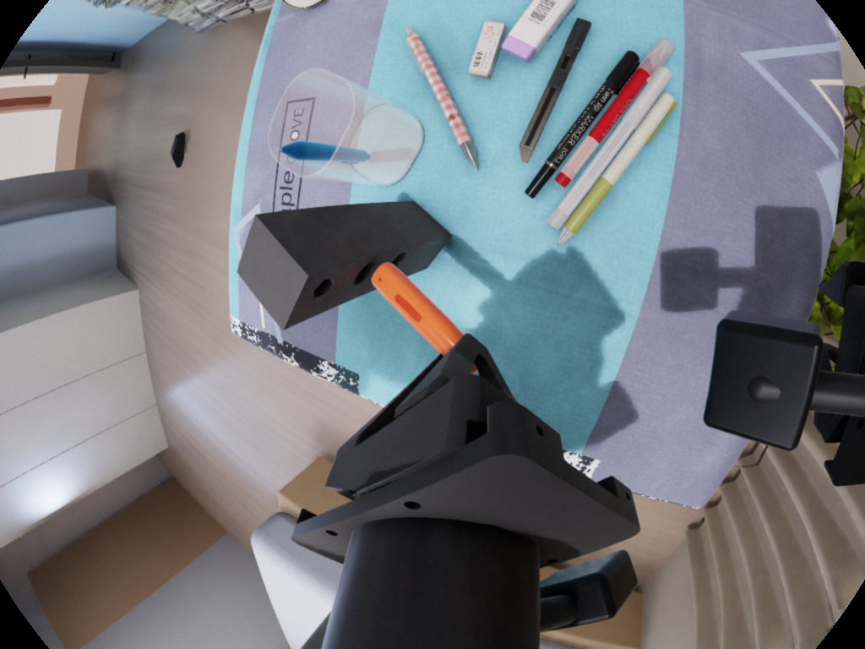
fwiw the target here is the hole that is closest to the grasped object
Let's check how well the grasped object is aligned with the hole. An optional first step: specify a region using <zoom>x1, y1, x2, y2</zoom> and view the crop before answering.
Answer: <zoom>320, 220, 460, 360</zoom>
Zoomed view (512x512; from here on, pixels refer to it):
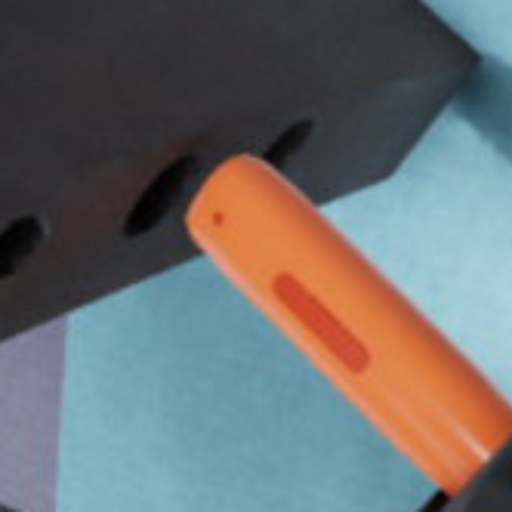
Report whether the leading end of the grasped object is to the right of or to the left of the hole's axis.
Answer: right
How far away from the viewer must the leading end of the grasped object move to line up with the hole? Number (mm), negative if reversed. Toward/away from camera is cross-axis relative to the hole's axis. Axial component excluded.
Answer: +3
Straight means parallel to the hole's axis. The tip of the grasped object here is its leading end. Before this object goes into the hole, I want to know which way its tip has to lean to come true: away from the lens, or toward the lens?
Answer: Toward the lens
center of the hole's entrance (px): [163, 195]
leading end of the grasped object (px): [215, 186]
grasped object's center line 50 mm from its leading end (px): [459, 429]
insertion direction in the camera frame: [-0.70, -0.70, 0.10]
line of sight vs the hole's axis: 70°
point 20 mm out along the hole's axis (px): [254, 288]
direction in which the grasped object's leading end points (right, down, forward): [-0.70, -0.69, 0.18]
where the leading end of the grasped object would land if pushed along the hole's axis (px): [188, 159]
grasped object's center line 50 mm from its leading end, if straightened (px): [460, 432]
